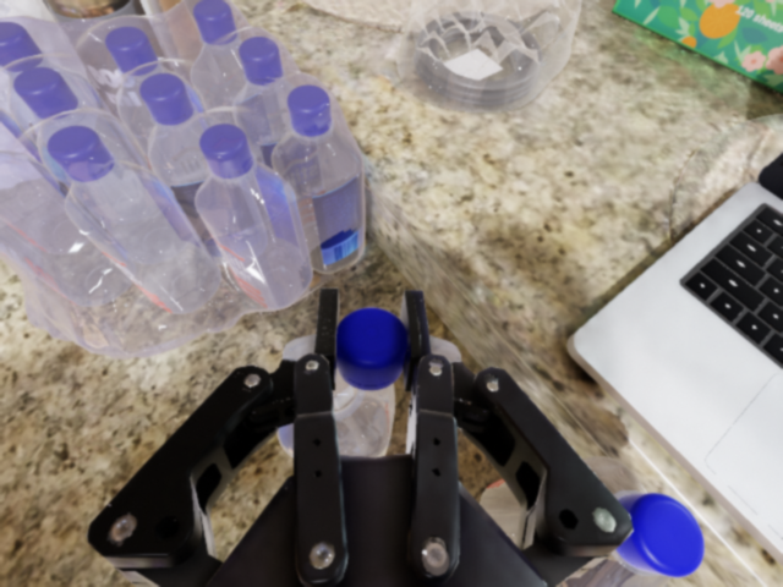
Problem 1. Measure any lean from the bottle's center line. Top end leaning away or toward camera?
away

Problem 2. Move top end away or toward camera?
toward

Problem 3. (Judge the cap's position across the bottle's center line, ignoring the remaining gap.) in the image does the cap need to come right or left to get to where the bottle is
left

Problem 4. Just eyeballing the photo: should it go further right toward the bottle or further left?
It should go further left.

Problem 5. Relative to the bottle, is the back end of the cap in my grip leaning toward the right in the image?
Yes
